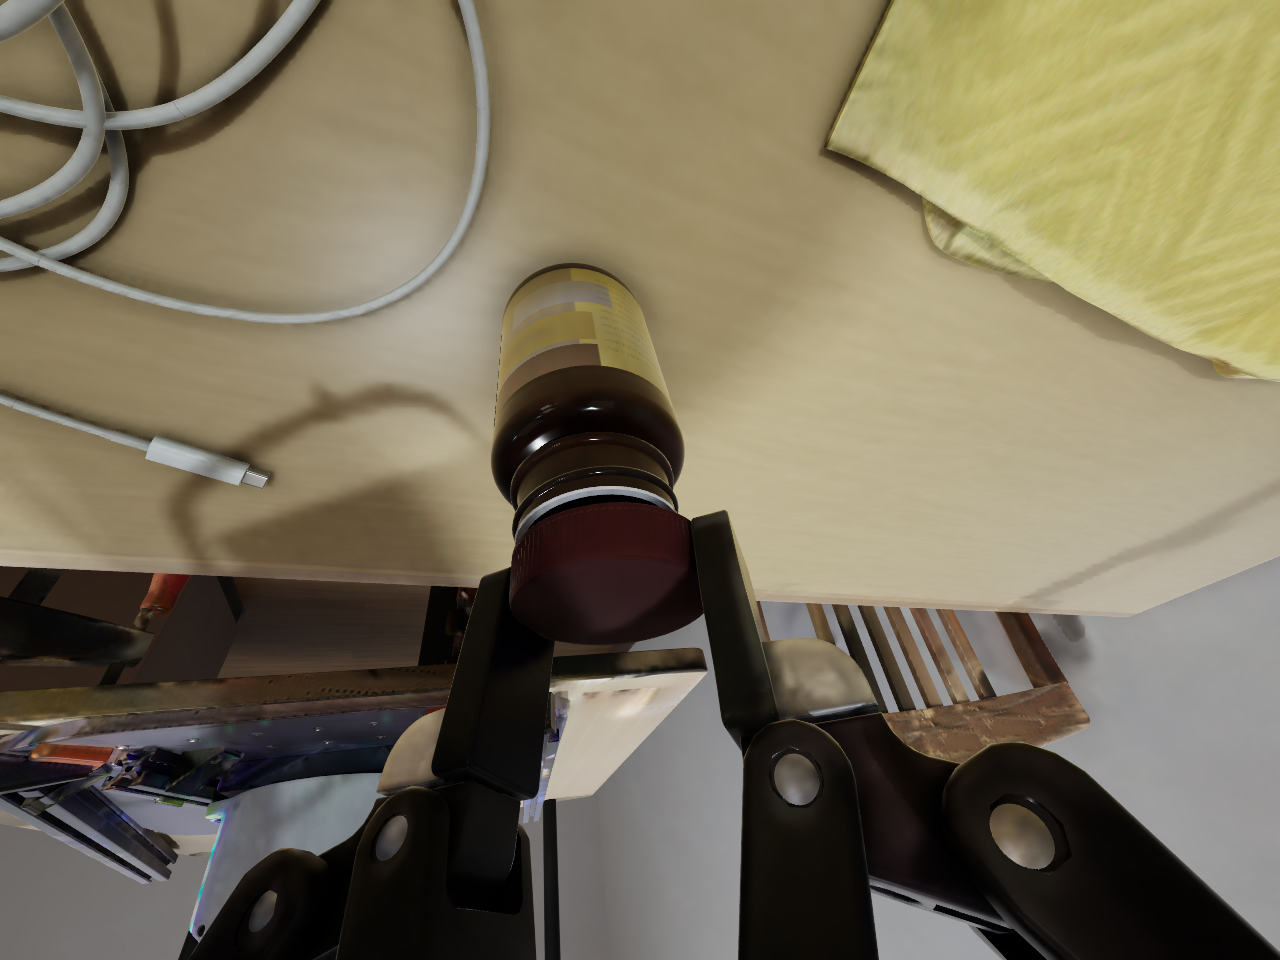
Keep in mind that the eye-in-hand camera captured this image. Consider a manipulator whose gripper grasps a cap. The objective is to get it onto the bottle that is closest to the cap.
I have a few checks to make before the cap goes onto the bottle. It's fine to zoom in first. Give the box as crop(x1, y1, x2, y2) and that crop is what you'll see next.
crop(450, 470, 770, 790)
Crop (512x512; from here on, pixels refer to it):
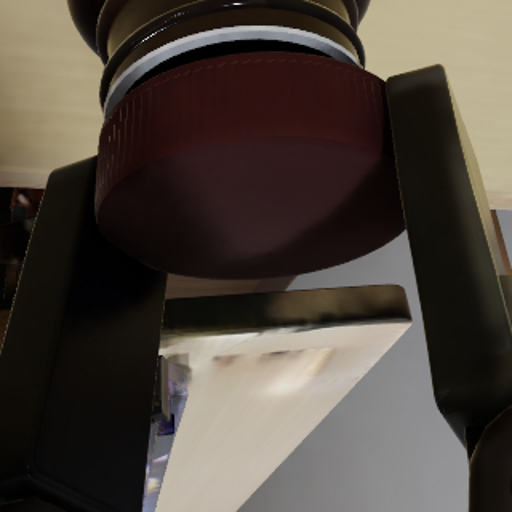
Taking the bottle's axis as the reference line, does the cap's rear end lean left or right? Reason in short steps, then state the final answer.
Leading end at [258, 145]
10 mm back along its center line: [262, 215]
If it were straight, that would be at [268, 215]
The difference has a component of 5.5 px left
At about 8.07 px/mm, that's 5.5 / 8.07 = 0.7 mm
Its rear end leans asin(0.7 / 10) = 4° that way, so its leading end points right
Final answer: left
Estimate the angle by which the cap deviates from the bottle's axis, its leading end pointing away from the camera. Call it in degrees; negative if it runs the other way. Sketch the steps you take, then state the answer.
If it were straight, the cap would be seen about 59° from end-on
It's seen about 60° from end-on
Its rear end leans 60 - 59 = 1° away from the camera, so its leading end points toward the camera
Final answer: -1
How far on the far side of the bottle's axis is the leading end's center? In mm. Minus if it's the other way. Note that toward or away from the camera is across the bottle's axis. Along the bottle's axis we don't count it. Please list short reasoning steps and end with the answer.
Leading end at [258, 145], bottle at [240, 115]
Gap along the axis ≈ 3.1 mm
Pushed straight on, it lands at [256, 126]
Its miss has a component of 12.2 px away from the camera
Scale that way ≈ 4.06 px/mm
Offset = 12.2 / 4.06 = 3.0 mm
Final answer: 3.0
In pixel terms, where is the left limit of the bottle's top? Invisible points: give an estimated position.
[104, 134]
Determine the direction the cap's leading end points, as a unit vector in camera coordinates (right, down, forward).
[-0.09, -0.76, 0.65]
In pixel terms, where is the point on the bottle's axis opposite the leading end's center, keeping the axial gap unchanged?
[243, 135]
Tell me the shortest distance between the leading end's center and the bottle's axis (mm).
3.6 mm
